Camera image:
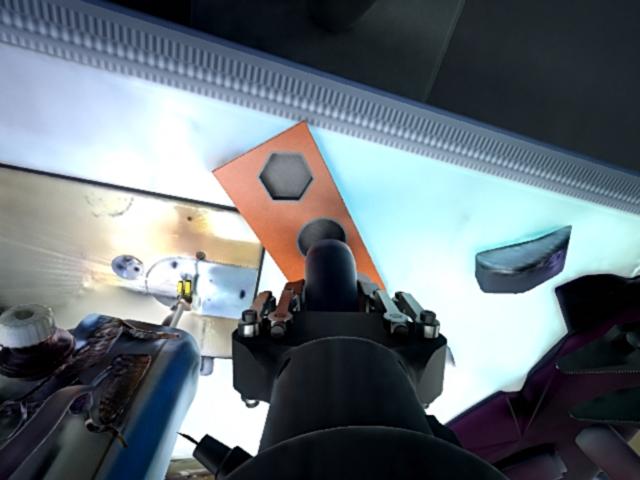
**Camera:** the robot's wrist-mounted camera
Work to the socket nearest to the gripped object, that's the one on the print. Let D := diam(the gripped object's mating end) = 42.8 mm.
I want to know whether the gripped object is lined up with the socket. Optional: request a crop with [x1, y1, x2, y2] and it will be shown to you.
[230, 160, 400, 330]
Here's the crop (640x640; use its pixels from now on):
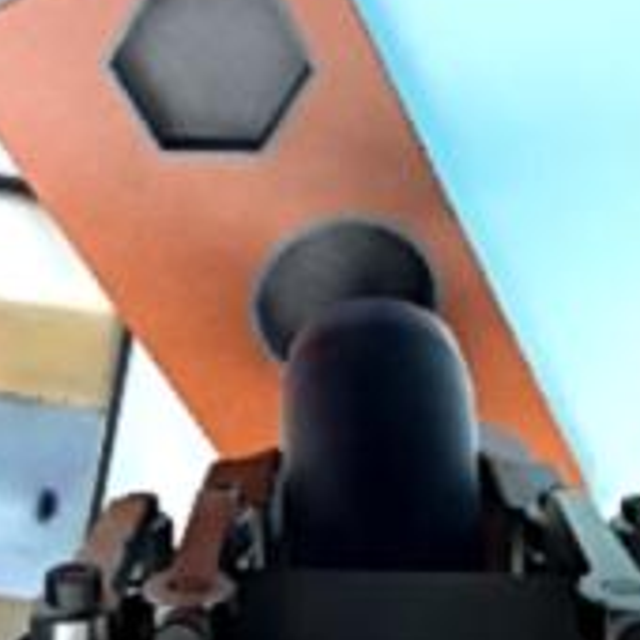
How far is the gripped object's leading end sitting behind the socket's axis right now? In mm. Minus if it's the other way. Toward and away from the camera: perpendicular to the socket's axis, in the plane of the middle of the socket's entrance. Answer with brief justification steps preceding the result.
Leading end at (374, 361), socket at (347, 305)
Gap along the axis ≈ 11.3 mm
Pushed straight in, it lands at (367, 338)
Its miss has a component of 37.1 px away from the viewer
Scale that way ≈ 3.55 px/mm
Offset = 37.1 / 3.55 = 10.5 mm
Final answer: 10.5
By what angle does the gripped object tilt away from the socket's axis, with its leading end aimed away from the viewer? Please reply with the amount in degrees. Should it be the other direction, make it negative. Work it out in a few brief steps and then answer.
Leading end at (374, 361)
50 mm back along its center line: (381, 525)
If it were straight, that would be at (411, 489)
The difference has a component of 30.0 px away from the viewer
At about 3.96 px/mm, that's 30.0 / 3.96 = 7.6 mm
Its rear end leans asin(7.6 / 50) = 9° that way, so its leading end points toward the viewer
Final answer: -9
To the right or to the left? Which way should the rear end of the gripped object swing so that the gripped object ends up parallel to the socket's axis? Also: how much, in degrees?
9° right
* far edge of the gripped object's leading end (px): (392, 420)
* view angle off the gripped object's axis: 41°
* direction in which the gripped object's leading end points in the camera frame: [0.00, -0.61, 0.79]
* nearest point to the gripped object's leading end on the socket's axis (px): (353, 327)
